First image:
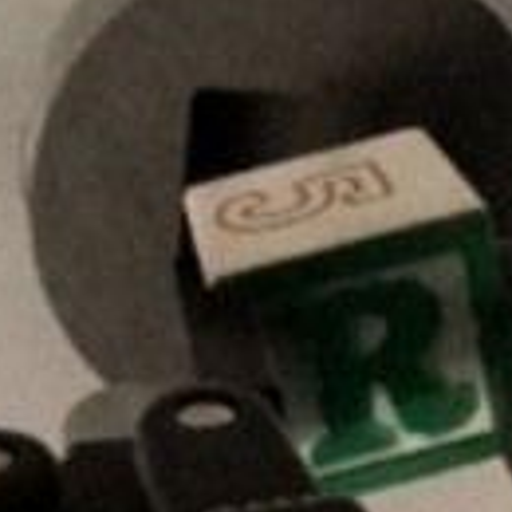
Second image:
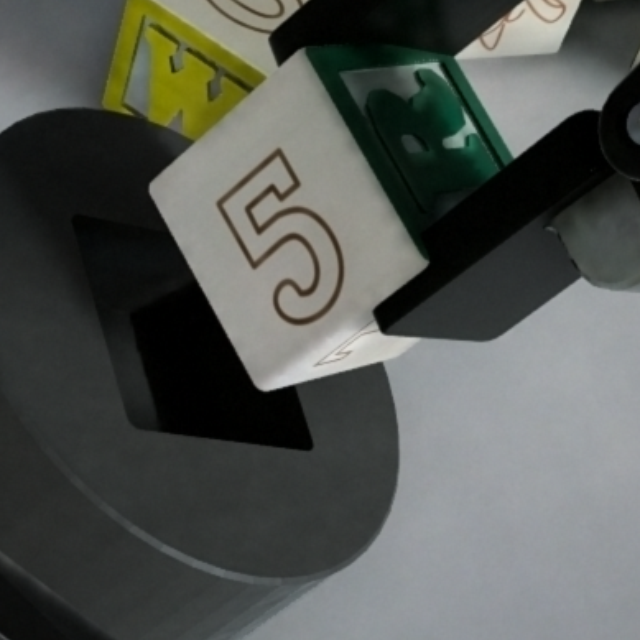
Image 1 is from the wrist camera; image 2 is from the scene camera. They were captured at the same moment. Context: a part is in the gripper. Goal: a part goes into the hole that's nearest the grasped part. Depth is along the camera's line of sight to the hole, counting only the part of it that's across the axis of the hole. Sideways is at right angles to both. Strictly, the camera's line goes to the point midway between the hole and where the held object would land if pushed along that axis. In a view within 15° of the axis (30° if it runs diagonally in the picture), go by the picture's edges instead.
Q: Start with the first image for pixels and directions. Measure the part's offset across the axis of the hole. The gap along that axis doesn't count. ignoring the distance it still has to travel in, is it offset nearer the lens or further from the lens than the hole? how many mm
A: further from the lens, 3.4 mm
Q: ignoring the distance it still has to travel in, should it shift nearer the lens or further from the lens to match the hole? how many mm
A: nearer the lens, 3.4 mm
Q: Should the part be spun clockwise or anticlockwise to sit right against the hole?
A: clockwise
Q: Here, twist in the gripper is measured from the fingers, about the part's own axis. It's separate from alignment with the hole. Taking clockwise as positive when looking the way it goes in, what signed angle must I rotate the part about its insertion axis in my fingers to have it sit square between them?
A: 13°
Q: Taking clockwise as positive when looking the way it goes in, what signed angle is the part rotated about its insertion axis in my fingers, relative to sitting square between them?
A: -13°
